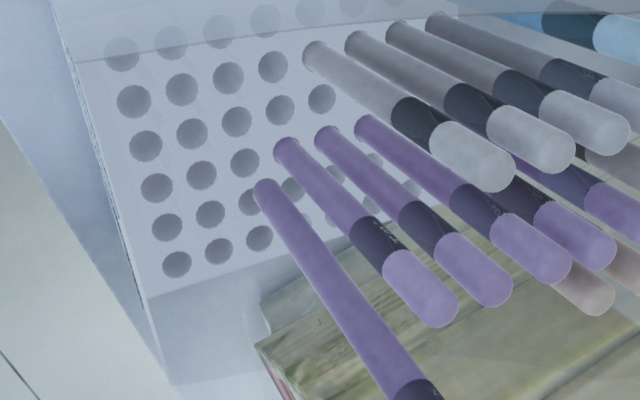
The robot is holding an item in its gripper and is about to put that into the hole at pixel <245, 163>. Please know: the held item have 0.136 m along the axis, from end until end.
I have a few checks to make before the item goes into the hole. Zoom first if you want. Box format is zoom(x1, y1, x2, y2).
zoom(200, 120, 330, 250)
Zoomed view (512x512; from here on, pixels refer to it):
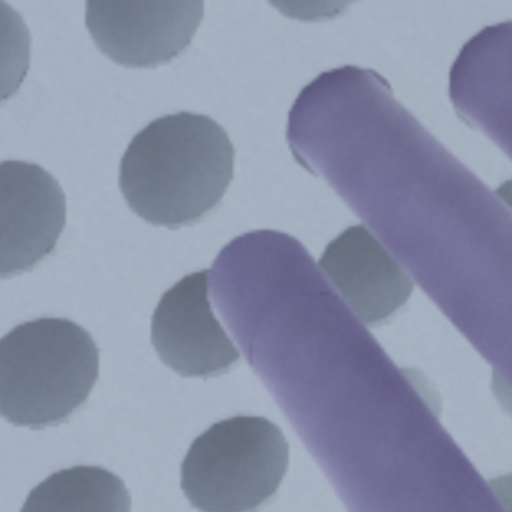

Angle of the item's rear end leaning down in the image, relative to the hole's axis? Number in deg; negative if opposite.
0.0

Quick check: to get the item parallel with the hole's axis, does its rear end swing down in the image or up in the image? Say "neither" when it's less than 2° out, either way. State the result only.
neither

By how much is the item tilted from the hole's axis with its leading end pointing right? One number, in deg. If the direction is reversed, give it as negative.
+1.5

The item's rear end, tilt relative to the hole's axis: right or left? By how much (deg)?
Left, 1.5°

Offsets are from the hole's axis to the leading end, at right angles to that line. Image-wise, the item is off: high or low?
Low

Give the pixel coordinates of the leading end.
(255, 274)

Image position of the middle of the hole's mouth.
(179, 171)

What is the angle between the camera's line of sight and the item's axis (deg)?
29.1°

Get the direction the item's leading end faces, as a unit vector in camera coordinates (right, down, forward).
[-0.35, -0.41, 0.84]
